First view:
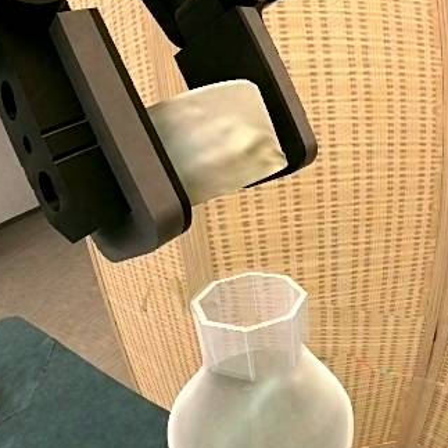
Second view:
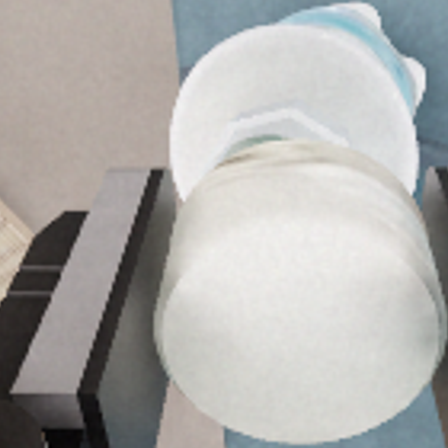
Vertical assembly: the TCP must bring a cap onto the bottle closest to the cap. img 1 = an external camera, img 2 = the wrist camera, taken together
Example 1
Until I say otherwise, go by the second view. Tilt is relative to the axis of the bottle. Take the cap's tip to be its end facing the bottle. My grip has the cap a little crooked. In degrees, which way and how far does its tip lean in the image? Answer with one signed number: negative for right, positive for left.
4.2°
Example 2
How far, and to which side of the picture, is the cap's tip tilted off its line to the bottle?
4.2° to the left
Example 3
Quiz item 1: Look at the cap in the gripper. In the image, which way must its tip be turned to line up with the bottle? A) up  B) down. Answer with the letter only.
B
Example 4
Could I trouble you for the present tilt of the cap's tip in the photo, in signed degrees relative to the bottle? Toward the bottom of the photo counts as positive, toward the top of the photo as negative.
-13.2°
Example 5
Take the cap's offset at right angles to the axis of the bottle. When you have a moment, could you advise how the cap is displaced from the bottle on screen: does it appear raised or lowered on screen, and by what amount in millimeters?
Lowered, 2.2 mm
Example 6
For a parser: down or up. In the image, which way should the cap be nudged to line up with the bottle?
up
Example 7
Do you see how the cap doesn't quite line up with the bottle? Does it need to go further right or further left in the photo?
It needs to go further left.
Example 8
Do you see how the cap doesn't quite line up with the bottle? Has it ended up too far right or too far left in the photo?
It's ended up too far right.
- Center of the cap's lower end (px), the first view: [208, 190]
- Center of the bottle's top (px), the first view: [248, 297]
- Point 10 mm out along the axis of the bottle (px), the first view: [243, 257]
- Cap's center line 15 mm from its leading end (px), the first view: [180, 118]
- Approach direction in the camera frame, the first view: [0.11, 0.86, 0.50]
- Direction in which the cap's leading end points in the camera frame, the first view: [0.33, 0.86, 0.40]
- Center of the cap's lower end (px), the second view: [298, 257]
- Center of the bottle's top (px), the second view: [279, 190]
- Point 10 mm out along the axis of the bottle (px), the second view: [272, 206]
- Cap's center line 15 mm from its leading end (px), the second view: [299, 333]
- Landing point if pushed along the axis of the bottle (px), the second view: [309, 205]
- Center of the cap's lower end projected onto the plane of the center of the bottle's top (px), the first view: [227, 305]
